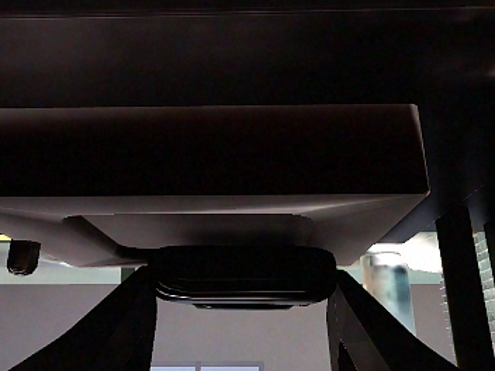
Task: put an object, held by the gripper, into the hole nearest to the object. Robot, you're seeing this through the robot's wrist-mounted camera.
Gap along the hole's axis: 2 mm
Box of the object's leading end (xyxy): [141, 243, 340, 266]
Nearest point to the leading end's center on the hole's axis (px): (197, 251)
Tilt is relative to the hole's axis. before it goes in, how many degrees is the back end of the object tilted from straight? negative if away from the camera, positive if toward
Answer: -3°
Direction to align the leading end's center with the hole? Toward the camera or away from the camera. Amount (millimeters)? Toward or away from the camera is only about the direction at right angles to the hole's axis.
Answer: Toward, 7 mm
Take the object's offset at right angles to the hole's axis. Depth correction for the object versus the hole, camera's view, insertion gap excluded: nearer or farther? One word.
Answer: nearer
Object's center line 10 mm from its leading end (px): (243, 302)
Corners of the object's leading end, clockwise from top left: (141, 243), (340, 245), (316, 266), (175, 265)
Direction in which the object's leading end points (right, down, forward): [0.01, -0.94, 0.35]
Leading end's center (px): (243, 257)
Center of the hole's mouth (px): (197, 242)
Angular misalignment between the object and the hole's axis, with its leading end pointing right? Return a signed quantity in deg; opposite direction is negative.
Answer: +1
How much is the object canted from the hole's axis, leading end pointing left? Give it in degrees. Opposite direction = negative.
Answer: -1
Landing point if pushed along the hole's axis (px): (243, 248)
